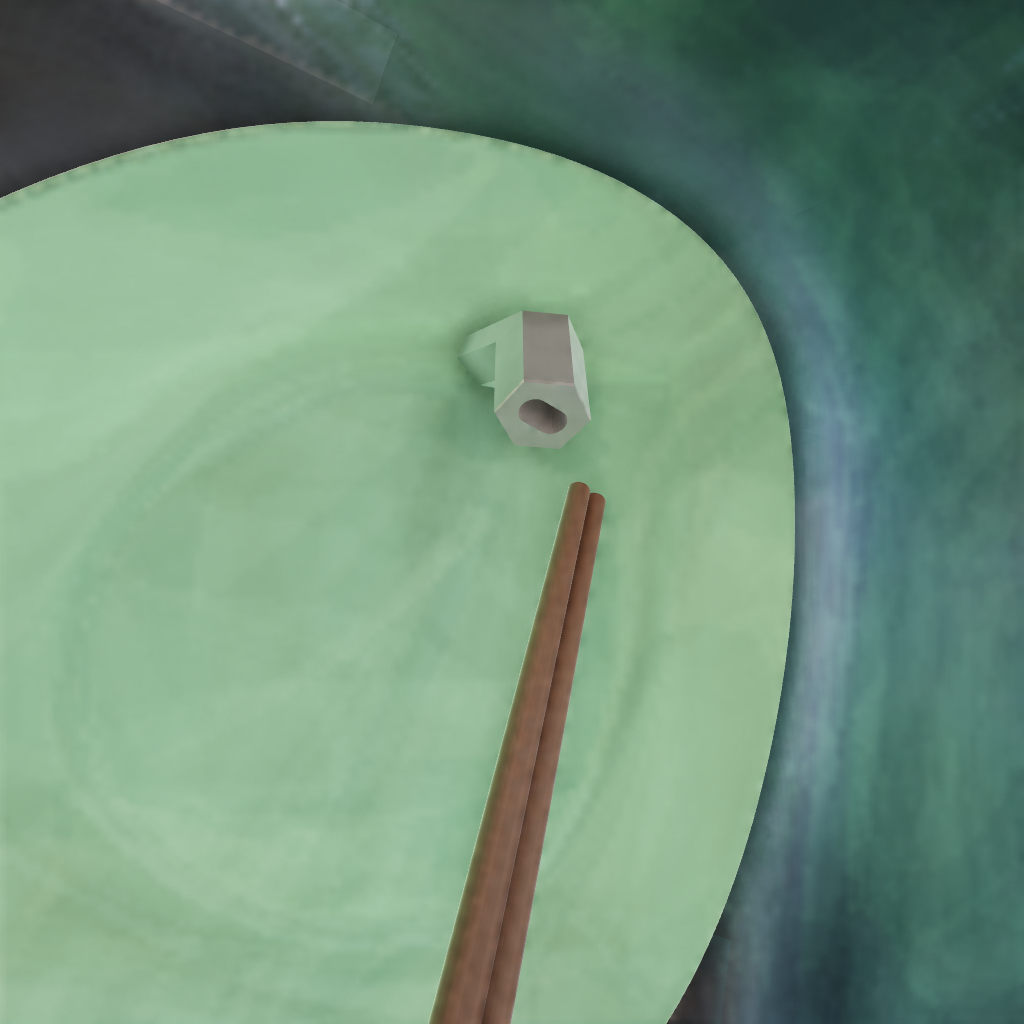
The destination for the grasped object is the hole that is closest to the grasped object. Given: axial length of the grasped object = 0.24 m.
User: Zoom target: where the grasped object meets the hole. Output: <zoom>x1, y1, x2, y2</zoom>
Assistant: <zoom>430, 320, 750, 640</zoom>
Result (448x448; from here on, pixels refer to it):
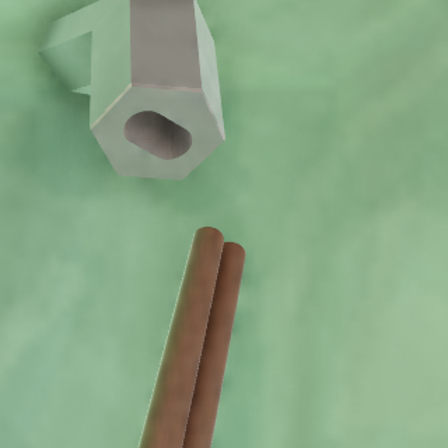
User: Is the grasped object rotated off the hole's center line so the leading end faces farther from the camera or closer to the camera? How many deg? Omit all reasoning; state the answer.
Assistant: Closer, 1°
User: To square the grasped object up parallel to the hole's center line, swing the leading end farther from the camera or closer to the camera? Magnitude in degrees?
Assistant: Farther, 1°
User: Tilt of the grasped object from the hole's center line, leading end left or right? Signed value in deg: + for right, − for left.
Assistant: 14
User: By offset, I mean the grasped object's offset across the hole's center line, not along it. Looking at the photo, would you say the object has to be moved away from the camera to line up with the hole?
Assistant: No
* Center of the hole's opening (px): [157, 135]
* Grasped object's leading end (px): [220, 242]
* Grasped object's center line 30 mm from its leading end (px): [176, 442]
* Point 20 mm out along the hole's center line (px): [162, 242]
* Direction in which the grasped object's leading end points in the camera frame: [0.23, -0.76, 0.60]
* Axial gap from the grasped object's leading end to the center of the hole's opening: 15.5 mm
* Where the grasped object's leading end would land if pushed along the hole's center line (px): [212, 161]
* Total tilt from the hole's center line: 14°
